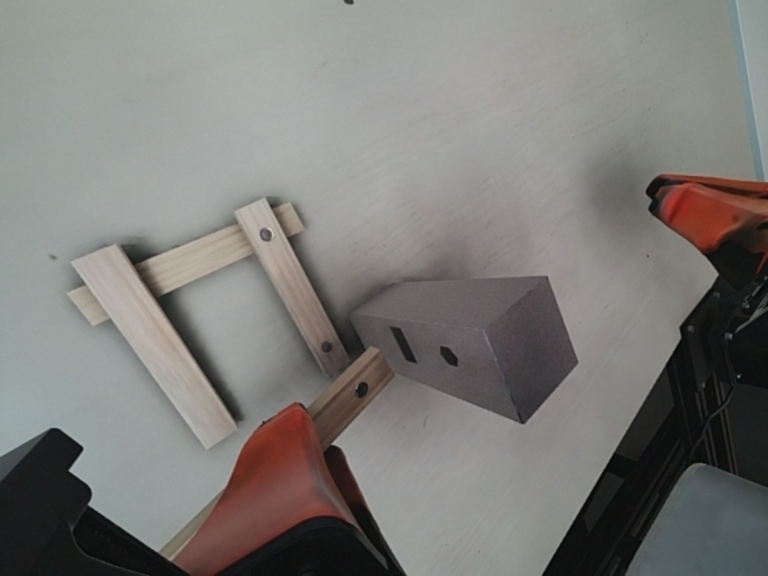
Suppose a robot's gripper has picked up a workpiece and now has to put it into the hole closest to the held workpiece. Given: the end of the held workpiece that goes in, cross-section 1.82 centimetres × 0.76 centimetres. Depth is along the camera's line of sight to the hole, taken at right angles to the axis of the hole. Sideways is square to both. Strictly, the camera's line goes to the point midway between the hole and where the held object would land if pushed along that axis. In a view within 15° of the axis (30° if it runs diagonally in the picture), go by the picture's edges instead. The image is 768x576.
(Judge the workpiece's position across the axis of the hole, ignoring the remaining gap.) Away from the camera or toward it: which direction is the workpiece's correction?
Away from the camera.
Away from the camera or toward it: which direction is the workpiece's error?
Toward the camera.
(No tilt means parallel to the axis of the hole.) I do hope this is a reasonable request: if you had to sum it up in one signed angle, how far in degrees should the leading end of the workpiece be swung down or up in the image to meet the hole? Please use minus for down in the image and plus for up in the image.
-8.1°
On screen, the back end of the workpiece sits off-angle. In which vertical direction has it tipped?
Down
